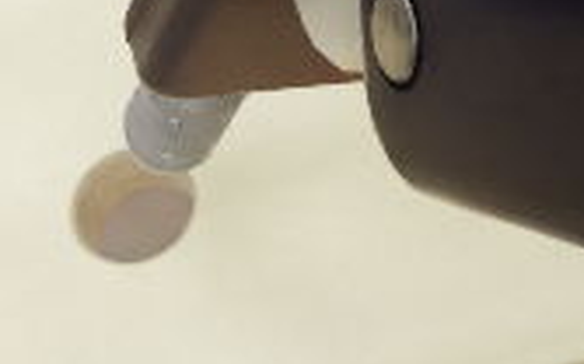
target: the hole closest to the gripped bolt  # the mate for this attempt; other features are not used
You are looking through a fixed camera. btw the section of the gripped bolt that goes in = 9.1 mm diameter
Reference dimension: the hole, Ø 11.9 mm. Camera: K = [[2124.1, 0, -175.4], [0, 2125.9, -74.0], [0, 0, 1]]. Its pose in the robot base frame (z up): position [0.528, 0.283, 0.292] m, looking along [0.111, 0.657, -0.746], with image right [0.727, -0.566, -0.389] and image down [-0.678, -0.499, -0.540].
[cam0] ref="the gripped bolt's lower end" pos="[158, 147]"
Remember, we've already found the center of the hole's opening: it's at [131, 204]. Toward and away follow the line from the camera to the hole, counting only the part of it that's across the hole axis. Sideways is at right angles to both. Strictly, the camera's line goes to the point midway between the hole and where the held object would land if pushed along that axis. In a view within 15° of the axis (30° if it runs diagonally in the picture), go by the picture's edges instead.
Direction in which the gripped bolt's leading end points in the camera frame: [-0.08, 0.48, 0.87]
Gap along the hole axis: 9.0 mm
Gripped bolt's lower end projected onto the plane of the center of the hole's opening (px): [183, 189]

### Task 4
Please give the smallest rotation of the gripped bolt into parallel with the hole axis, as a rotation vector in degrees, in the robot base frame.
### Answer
[-23, -17, 0]

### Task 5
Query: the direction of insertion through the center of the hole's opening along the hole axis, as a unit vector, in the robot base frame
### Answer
[0.00, 0.00, -1.00]

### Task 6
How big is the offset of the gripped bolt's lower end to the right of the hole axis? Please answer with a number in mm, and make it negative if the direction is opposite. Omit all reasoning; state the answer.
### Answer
5.2

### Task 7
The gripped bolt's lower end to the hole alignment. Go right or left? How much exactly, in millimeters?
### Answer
5.2 mm left

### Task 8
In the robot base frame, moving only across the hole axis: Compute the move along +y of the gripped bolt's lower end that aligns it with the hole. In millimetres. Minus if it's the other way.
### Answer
2.8

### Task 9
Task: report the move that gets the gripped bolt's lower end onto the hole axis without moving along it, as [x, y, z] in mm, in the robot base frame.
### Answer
[-4.7, 2.8, 0.0]

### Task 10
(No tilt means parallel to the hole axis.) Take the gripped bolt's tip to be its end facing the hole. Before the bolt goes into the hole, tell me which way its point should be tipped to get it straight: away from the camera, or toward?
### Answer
Toward

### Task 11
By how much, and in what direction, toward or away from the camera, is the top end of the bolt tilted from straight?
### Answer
18° toward the camera

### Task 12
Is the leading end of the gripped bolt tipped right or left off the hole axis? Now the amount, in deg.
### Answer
22° left

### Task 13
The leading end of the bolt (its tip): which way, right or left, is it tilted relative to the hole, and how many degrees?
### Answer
Left, 22°
